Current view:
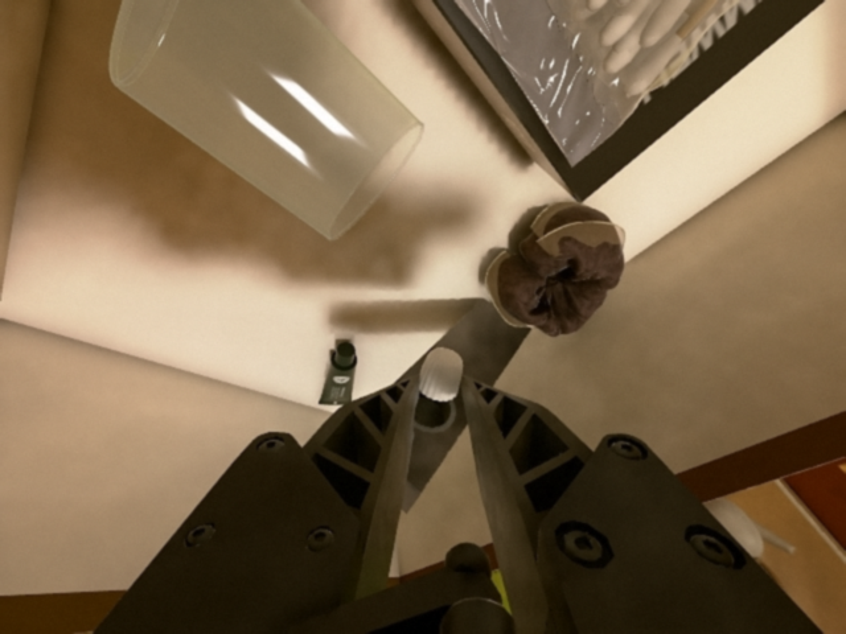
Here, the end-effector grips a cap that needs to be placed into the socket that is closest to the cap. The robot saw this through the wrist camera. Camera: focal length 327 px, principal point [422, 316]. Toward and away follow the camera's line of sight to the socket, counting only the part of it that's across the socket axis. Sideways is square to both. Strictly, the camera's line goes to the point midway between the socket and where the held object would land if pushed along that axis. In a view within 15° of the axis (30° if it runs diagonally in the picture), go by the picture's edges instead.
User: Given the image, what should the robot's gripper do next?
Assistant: Tilt the cap's tail end 8° right and 11° toward the camera, pivoting on its leading end. Then push it straight in.

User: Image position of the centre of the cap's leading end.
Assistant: [437, 386]

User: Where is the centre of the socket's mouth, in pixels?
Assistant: [428, 405]

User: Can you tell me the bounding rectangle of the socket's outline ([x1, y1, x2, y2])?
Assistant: [405, 386, 450, 427]

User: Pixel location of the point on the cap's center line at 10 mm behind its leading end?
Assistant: [443, 364]

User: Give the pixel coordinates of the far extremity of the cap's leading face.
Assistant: [443, 375]

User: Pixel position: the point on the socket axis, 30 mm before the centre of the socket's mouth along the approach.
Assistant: [453, 357]

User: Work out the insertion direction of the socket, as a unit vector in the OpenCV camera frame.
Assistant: [-0.27, 0.71, 0.65]

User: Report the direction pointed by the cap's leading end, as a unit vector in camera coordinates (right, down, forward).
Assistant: [-0.21, 0.86, 0.47]

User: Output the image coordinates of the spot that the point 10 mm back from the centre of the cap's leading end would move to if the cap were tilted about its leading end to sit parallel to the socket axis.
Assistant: [445, 369]

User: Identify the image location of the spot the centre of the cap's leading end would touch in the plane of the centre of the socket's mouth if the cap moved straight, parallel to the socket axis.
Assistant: [428, 404]
